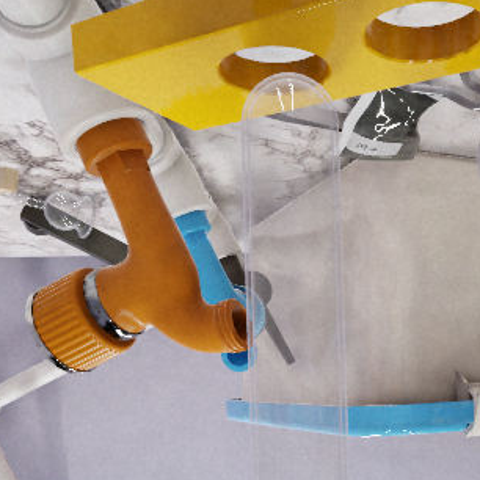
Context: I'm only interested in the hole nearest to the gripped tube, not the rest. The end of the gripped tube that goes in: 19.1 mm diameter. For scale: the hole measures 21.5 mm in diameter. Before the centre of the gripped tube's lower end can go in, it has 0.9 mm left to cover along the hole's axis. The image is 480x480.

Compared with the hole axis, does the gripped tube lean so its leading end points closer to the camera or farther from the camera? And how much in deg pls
farther, 0.7°
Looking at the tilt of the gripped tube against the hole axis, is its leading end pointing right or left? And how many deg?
left, 0.1°
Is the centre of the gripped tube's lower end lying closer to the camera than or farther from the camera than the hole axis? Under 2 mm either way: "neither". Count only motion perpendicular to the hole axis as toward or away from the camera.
neither
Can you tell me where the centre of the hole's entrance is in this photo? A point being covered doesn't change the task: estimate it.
[274, 72]
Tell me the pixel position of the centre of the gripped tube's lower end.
[288, 77]
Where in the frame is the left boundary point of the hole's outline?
[218, 72]
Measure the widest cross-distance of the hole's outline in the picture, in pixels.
110 px
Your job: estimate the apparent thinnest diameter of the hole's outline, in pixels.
48 px
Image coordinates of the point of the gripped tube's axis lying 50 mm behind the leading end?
[296, 326]
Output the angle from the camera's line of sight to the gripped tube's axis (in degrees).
66.4°
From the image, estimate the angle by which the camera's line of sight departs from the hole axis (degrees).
66.8°
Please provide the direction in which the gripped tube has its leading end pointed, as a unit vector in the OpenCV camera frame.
[-0.03, -1.00, -0.01]
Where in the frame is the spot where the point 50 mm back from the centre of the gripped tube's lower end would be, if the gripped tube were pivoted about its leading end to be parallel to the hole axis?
[295, 326]
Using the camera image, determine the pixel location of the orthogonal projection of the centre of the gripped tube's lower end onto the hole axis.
[274, 76]
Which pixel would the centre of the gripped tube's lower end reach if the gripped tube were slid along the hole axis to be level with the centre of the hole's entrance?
[288, 72]
